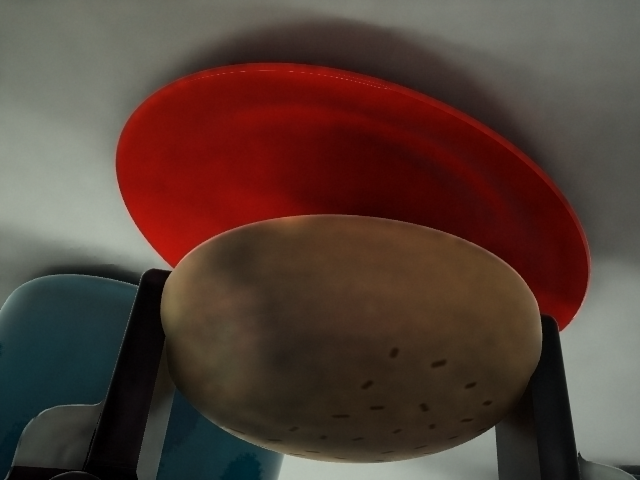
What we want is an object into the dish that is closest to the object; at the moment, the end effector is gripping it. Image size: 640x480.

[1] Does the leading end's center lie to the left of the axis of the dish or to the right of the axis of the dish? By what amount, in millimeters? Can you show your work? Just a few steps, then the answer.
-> Leading end at [350, 311], dish at [334, 246]
Gap along the axis ≈ 17.6 mm
Pushed straight in, it lands at [373, 235]
Its miss has a component of 33.7 px right
Scale that way ≈ 4.91 px/mm
Offset = 33.7 / 4.91 = 6.9 mm
Answer: Right, 6.9 mm
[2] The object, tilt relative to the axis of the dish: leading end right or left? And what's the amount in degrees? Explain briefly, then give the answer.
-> Leading end at [350, 311]
20 mm back along its center line: [345, 414]
If it were straight, that would be at [320, 409]
The difference has a component of 24.4 px right
At about 5.83 px/mm, that's 24.4 / 5.83 = 4.2 mm
Its back end leans asin(4.2 / 20) = 12° that way, so its leading end points left
Answer: Left, 12°
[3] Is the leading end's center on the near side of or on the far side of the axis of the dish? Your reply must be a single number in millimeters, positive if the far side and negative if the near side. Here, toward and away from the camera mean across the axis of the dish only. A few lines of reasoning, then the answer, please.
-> Leading end at [350, 311], dish at [334, 246]
Gap along the axis ≈ 17.6 mm
Pushed straight in, it lands at [373, 235]
Its miss has a component of 21.8 px to the near side
Scale that way ≈ 2.65 px/mm
Offset = 21.8 / 2.65 = 8.2 mm
Answer: -8.2
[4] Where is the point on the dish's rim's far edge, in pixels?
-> [310, 331]
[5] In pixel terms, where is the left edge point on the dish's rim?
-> [139, 184]
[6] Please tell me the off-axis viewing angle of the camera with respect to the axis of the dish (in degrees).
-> 58°
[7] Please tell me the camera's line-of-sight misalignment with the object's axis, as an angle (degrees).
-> 62°
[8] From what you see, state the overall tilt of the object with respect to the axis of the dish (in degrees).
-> 12°
